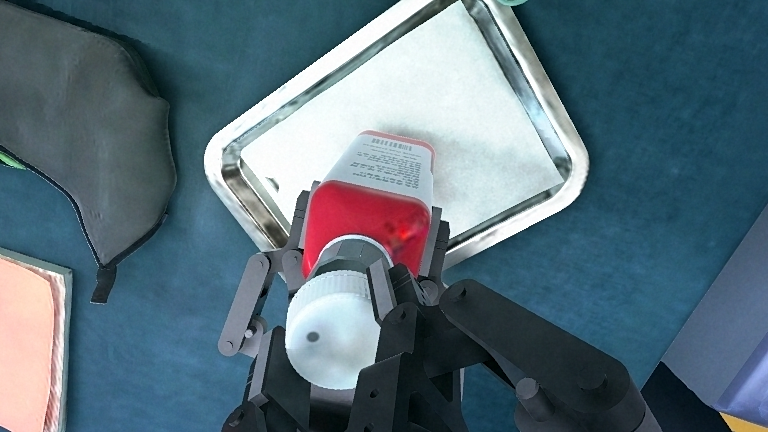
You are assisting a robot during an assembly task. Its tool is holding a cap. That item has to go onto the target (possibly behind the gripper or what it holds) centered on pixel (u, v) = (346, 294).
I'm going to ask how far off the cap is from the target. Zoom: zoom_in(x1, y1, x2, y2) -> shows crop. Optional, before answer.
zoom_in(250, 180, 450, 380)
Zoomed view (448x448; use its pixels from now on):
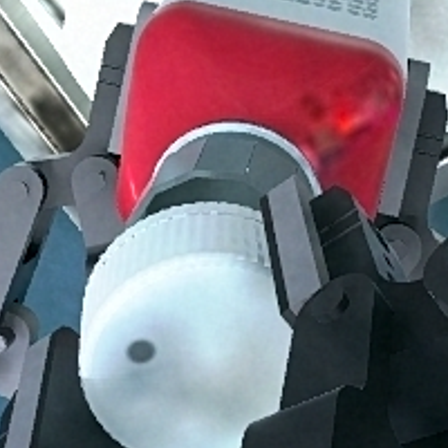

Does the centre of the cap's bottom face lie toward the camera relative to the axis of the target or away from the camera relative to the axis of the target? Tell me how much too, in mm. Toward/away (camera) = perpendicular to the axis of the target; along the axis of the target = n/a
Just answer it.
away, 1.6 mm

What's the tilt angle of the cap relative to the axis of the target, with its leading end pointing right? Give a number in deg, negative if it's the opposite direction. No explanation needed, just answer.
-13

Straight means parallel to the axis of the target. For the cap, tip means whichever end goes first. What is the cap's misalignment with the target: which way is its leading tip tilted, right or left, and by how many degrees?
Left, 13 degrees

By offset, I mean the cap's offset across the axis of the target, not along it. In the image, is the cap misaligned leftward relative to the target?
No

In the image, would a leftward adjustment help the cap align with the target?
Yes

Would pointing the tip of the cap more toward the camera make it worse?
No
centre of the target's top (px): (216, 257)
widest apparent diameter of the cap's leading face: 242 px
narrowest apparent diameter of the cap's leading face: 205 px
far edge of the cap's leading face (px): (173, 404)
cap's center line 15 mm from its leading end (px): (209, 359)
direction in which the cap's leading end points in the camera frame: [-0.13, -0.36, 0.92]
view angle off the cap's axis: 33°
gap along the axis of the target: 13.3 mm
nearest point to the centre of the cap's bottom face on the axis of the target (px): (202, 297)
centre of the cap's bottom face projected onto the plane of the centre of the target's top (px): (219, 265)
